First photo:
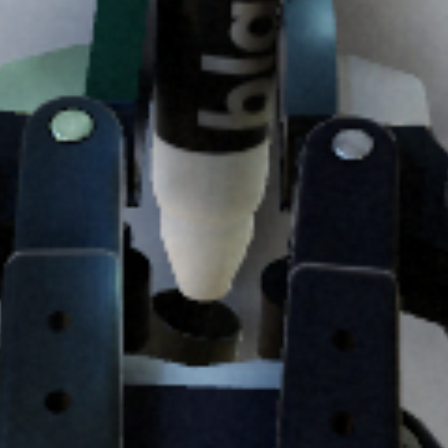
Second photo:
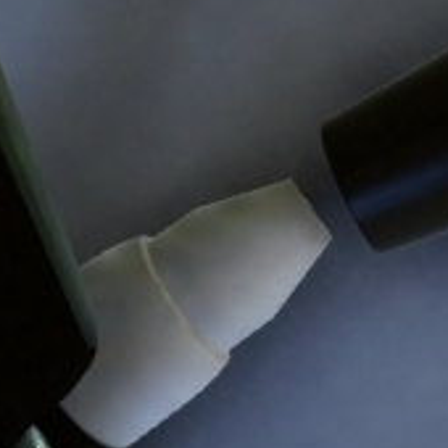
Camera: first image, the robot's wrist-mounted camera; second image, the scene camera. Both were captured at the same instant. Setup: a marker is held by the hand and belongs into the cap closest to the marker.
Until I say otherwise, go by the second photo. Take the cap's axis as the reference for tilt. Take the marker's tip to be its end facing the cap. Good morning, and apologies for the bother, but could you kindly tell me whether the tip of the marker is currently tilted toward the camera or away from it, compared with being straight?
Away
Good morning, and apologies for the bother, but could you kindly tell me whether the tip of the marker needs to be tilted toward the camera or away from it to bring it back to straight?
Toward
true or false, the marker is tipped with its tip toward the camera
false
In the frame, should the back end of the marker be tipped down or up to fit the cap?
up
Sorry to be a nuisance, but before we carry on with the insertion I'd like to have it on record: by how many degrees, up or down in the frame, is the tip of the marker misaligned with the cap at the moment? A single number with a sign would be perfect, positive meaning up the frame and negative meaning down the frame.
+11°
